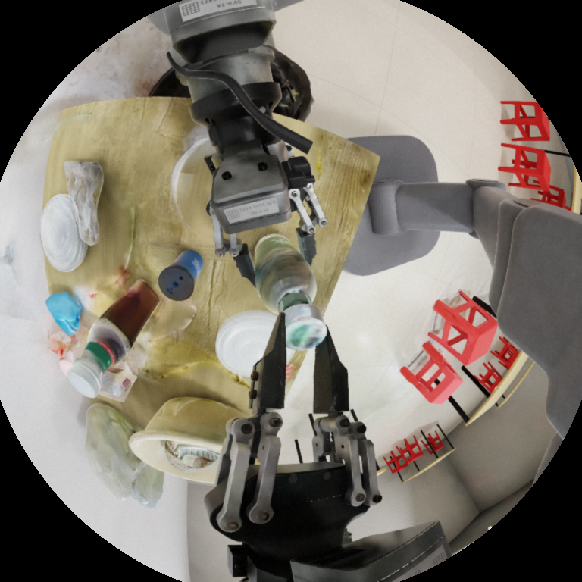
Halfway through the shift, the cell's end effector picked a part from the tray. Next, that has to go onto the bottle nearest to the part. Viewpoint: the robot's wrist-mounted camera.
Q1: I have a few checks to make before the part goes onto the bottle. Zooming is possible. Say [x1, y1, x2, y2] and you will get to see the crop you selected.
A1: [240, 260, 340, 360]
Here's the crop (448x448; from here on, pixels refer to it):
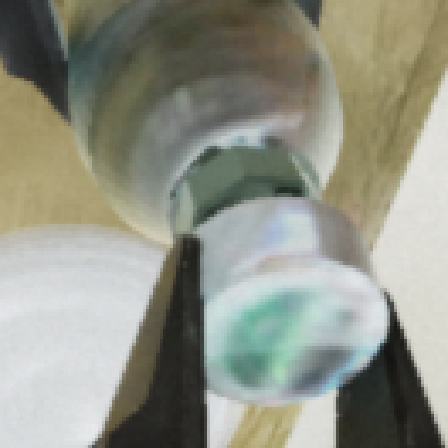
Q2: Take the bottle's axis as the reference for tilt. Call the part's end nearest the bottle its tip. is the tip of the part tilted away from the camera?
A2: no
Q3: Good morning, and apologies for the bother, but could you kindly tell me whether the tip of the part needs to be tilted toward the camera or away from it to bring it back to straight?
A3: Away
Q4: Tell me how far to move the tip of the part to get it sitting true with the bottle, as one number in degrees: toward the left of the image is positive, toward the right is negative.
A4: 6.9°
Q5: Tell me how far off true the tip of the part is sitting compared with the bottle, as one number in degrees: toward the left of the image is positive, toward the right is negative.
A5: -6.9°
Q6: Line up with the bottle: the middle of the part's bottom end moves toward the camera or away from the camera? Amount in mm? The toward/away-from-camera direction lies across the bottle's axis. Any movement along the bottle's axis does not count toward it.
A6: away, 3.1 mm
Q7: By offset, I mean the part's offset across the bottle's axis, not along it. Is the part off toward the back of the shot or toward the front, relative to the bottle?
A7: Toward the front
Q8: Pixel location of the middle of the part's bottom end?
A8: [270, 271]
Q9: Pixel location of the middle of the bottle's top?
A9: [260, 241]
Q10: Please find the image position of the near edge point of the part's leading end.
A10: [240, 200]
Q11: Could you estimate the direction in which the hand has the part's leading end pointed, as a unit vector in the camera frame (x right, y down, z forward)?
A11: [-0.11, -0.59, 0.80]
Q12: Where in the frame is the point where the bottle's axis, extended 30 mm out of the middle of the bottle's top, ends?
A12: [305, 355]
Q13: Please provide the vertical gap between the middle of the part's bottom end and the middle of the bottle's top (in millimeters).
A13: 13.1 mm
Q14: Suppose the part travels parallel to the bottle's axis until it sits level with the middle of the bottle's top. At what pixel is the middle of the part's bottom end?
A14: [253, 227]
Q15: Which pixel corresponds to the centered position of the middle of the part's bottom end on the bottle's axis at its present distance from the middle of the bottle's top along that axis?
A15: [278, 286]
